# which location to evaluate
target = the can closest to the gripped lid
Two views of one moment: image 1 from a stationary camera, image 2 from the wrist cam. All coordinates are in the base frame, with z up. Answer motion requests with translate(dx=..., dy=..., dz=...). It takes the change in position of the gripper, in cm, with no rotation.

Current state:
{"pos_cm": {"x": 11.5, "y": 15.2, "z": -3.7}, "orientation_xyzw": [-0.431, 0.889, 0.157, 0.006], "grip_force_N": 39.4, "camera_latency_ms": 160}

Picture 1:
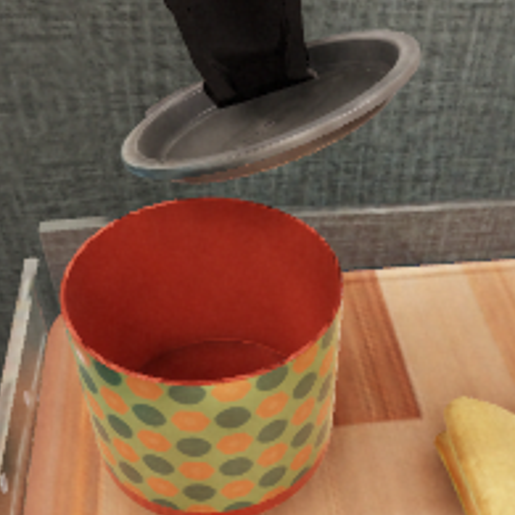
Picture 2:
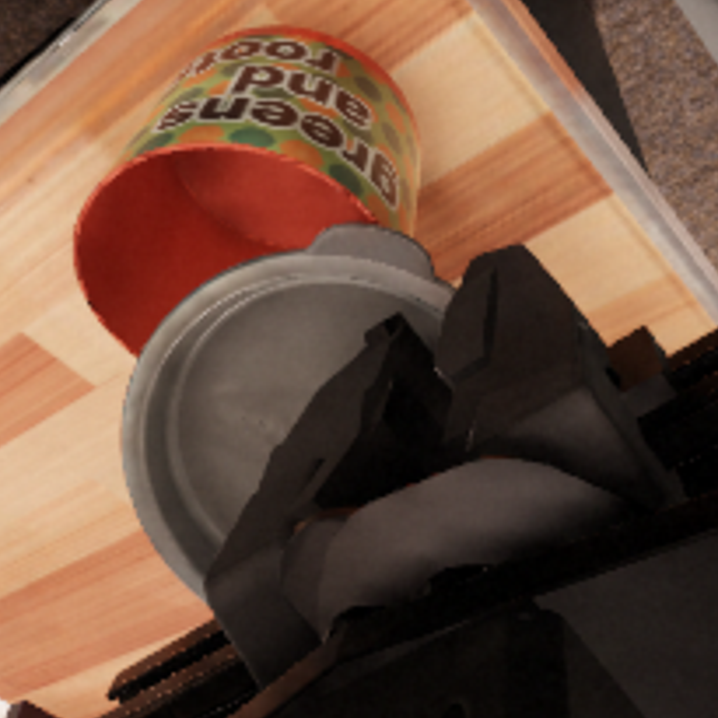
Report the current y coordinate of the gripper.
15.2 cm
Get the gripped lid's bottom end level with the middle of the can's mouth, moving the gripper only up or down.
translate(dx=0.0, dy=0.0, dz=-3.0)
